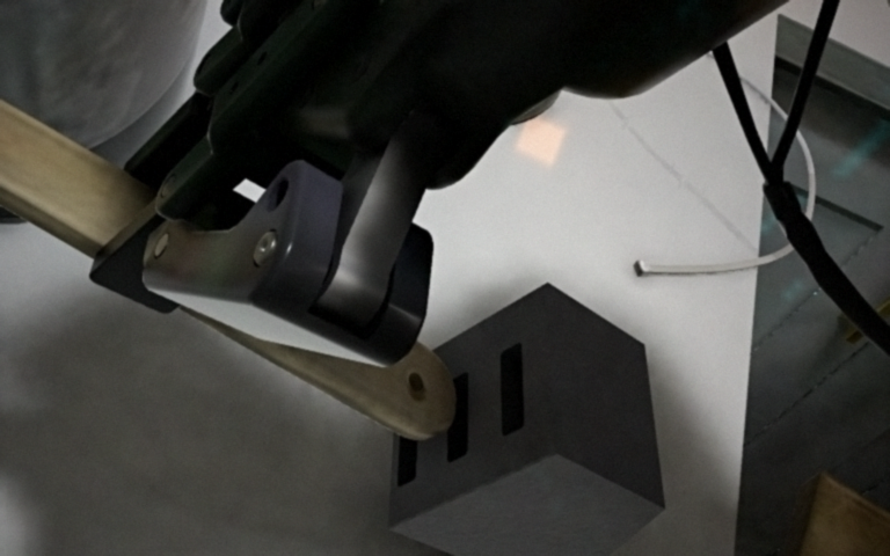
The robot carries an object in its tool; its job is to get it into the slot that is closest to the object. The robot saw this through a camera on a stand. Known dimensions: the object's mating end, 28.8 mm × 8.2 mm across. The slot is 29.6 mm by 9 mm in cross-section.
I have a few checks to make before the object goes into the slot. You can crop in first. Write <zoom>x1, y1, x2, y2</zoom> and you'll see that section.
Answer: <zoom>330, 340, 510, 520</zoom>
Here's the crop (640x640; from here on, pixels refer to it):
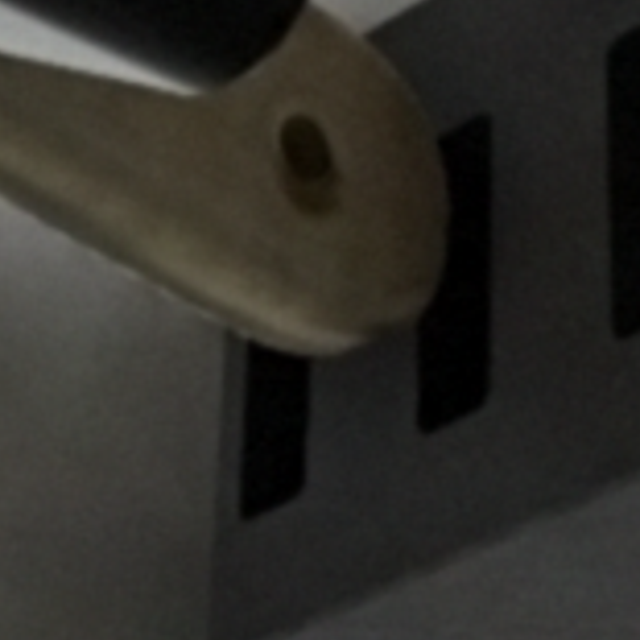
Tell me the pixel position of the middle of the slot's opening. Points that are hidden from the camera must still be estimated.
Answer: [454, 270]
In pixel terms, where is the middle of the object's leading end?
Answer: [418, 248]
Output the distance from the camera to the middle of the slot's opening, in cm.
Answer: 31.1 cm
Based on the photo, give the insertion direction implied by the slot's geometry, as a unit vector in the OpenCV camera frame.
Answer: [0.73, 0.44, 0.53]
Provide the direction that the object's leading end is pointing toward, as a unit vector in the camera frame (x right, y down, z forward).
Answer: [0.68, 0.46, 0.57]
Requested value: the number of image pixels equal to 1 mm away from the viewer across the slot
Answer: 6.8
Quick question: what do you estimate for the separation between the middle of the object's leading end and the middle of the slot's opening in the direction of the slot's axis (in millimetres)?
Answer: 5
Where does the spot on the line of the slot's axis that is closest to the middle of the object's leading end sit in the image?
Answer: [415, 251]
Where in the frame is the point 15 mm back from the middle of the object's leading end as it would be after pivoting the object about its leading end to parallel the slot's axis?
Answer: [289, 183]
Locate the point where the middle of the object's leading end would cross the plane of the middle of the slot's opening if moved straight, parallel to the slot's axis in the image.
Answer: [457, 267]
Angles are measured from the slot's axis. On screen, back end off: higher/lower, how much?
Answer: Higher, 2°
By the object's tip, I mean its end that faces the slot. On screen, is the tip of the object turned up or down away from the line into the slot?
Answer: down
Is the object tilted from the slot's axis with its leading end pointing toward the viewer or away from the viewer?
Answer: away
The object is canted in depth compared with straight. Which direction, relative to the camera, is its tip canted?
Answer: Away from the camera
